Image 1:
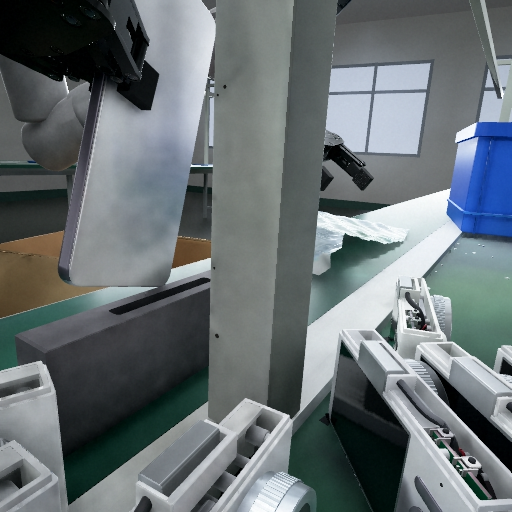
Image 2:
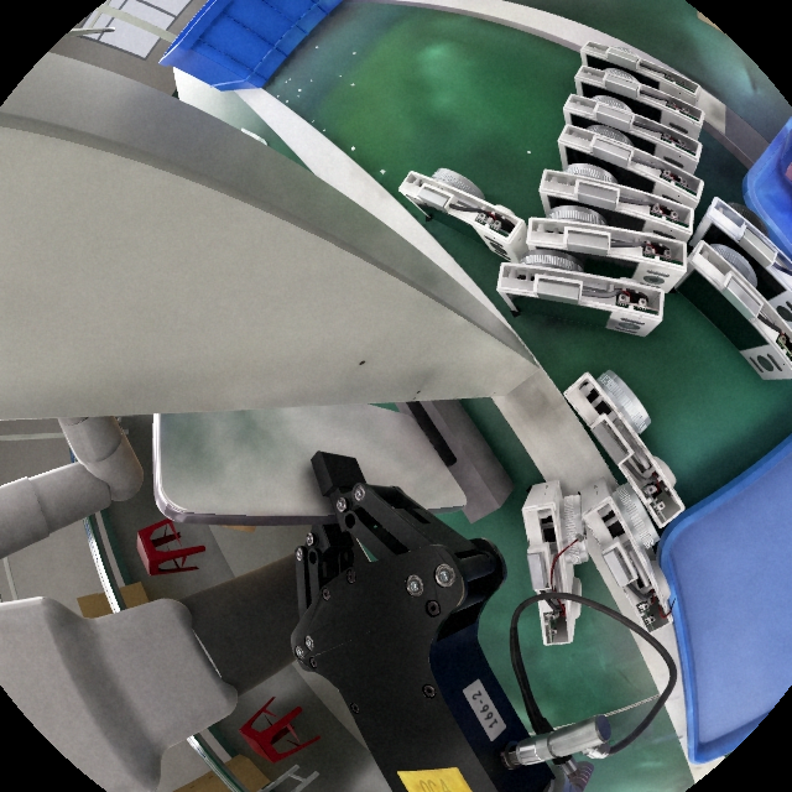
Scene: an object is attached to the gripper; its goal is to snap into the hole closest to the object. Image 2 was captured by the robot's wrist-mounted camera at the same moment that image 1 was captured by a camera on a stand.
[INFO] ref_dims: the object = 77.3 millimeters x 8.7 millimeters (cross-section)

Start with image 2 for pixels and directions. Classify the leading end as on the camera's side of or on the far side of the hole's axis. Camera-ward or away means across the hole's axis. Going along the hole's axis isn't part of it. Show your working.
Image 2: leading end at [436, 460], hole at [423, 418]
Image 1: leading end at [120, 286], hole at [167, 293]
Let g be the gap along the axis, d the offset away from image 2's camera, and s the offset downward in image 2
s ≈ 30.6 mm
In image 2 it looks -5.1 mm out along the axis: 0.43 g + 0.89 d - 0.13 s = -5.1
In image 1 it looks 4.4 mm out along the axis: 0.93 g + 0.32 d - 0.15 s = 4.4
Solving: g = 12.1 mm, d = -7.1 mm
Answer: camera's side
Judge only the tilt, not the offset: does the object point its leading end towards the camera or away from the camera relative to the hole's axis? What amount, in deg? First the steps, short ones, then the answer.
Leading end at [436, 460]
50 mm back along its center line: [385, 455]
If it were straight, that would be at [399, 476]
The difference has a component of 9.9 px away from the camera
At about 1.57 px/mm, that's 9.9 / 1.57 = 6.3 mm
Its back end leans asin(6.3 / 50) = 7° that way, so its leading end points towards the camera
Answer: 7° towards
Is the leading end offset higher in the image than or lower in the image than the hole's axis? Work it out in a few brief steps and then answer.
Leading end at [436, 460], hole at [423, 418]
Gap along the axis ≈ 12.1 mm
Pushed straight in, it lands at [443, 457]
Its miss has a component of 43.6 px down in the image
Scale that way ≈ 1.43 px/mm
Offset = 43.6 / 1.43 = 30.5 mm
Answer: lower
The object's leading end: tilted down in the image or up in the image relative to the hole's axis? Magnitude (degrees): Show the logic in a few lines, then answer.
Leading end at [436, 460]
50 mm back along its center line: [385, 455]
If it were straight, that would be at [399, 476]
The difference has a component of 24.0 px up in the image
At about 1.84 px/mm, that's 24.0 / 1.84 = 13.0 mm
Its back end leans asin(13.0 / 50) = 15° that way, so its leading end points down in the image
Answer: 15° down
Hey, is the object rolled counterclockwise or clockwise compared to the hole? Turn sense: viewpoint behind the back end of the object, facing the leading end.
counterclockwise
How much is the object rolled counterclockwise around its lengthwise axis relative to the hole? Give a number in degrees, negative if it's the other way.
9
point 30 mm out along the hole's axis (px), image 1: [167, 245]
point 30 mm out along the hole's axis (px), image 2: [402, 421]
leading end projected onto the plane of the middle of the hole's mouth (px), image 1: [120, 307]
